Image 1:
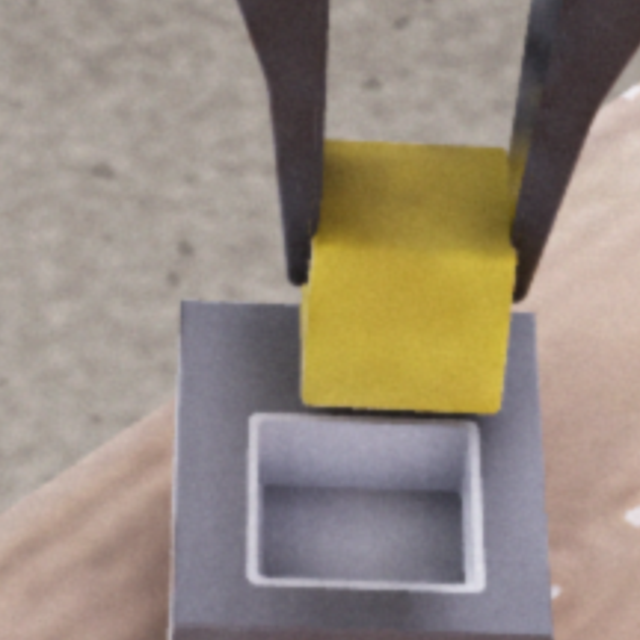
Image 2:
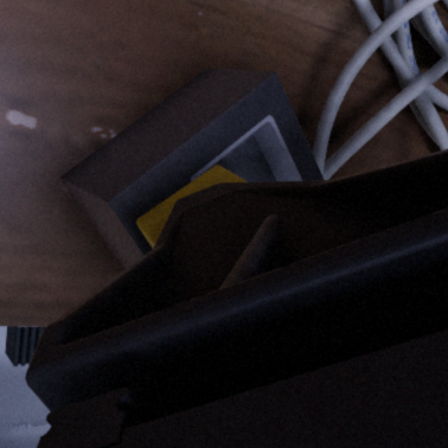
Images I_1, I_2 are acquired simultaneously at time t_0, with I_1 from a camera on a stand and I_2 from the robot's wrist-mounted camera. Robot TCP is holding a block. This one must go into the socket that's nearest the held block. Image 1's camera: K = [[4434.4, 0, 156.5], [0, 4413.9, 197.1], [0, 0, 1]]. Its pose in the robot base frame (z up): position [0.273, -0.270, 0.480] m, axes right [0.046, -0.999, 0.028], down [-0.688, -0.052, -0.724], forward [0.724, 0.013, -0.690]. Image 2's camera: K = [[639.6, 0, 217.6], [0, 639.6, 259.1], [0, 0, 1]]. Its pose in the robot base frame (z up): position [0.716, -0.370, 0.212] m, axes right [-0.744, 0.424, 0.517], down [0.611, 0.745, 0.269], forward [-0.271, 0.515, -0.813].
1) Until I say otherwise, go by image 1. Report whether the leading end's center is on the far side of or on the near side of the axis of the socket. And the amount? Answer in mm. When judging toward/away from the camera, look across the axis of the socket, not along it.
far side, 21 mm
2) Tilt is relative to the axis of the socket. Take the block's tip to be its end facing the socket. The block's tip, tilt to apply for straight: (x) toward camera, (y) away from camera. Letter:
y
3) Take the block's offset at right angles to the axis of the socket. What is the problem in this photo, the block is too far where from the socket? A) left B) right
B
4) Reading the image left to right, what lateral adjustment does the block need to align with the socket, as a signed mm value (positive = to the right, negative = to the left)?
-3 mm
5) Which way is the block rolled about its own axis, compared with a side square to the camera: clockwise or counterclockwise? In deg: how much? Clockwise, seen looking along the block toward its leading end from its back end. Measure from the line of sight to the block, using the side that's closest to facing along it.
counterclockwise, 4.4 degrees
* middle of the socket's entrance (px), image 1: [364, 501]
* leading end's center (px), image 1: [398, 354]
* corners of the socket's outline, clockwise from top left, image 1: [258, 419], [469, 427], [475, 585], [256, 577]
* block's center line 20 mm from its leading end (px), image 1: [410, 226]
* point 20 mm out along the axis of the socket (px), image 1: [374, 390]
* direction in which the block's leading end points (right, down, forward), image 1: [-0.04, 0.82, 0.57]
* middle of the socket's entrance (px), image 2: [254, 189]
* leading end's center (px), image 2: [199, 229]
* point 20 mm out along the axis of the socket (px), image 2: [299, 204]
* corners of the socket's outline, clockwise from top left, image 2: [194, 179], [269, 119], [306, 198], [239, 256]
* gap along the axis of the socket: 5 mm
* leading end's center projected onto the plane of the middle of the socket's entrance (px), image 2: [189, 225]
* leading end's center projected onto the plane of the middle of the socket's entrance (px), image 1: [395, 382]
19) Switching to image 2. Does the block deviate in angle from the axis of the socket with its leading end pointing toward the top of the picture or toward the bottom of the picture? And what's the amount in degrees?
up, 7.1 degrees
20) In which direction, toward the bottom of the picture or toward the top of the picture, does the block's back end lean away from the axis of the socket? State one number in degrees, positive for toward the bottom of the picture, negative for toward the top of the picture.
7.1
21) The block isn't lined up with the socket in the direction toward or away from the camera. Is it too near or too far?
Too near
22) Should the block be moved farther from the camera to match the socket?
Yes
